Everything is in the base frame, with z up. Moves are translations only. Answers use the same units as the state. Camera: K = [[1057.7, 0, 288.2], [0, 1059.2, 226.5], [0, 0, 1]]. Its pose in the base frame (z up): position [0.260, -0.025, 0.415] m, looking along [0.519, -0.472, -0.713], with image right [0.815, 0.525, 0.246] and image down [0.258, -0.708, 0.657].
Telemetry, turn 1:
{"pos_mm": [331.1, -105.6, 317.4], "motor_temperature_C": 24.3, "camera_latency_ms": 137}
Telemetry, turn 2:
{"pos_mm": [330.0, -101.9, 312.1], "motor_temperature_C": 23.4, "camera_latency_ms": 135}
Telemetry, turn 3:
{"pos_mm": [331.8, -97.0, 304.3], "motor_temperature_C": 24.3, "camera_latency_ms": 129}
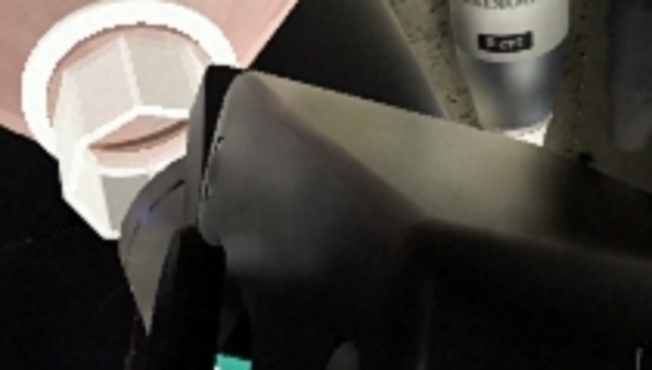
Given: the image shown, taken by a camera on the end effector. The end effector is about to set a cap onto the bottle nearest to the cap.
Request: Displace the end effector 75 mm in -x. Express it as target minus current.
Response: [-75.0, 0.0, 0.0]
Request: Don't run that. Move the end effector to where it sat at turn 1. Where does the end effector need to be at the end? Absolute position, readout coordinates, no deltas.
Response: [331.1, -105.6, 317.4]
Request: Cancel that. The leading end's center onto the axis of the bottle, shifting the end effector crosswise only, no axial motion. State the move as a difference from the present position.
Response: [-9.2, -2.3, 0.0]
